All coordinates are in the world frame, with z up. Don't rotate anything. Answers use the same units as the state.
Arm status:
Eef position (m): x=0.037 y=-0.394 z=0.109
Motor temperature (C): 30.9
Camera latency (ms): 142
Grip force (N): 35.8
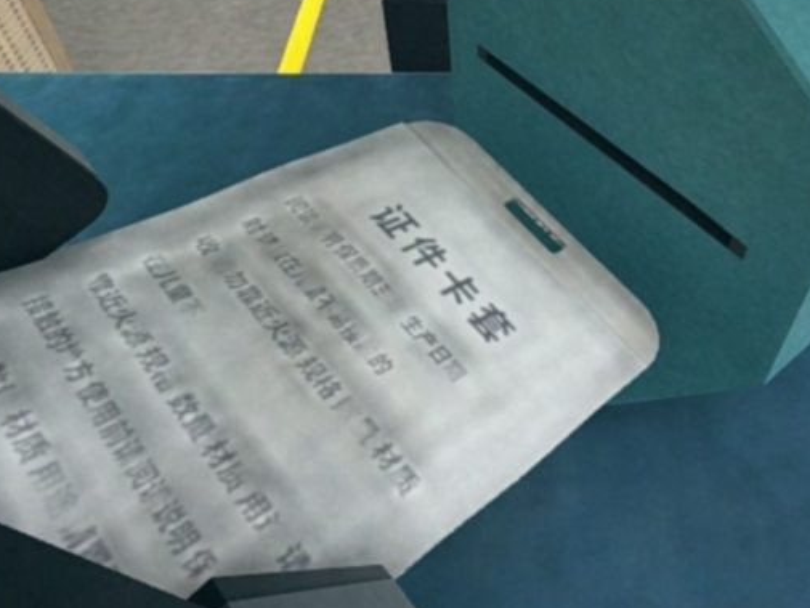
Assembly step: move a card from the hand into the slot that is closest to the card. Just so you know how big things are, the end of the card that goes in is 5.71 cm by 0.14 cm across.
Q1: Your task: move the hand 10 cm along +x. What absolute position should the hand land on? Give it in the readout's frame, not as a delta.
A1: x=0.137 y=-0.394 z=0.109
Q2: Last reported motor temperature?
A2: 30.9 C
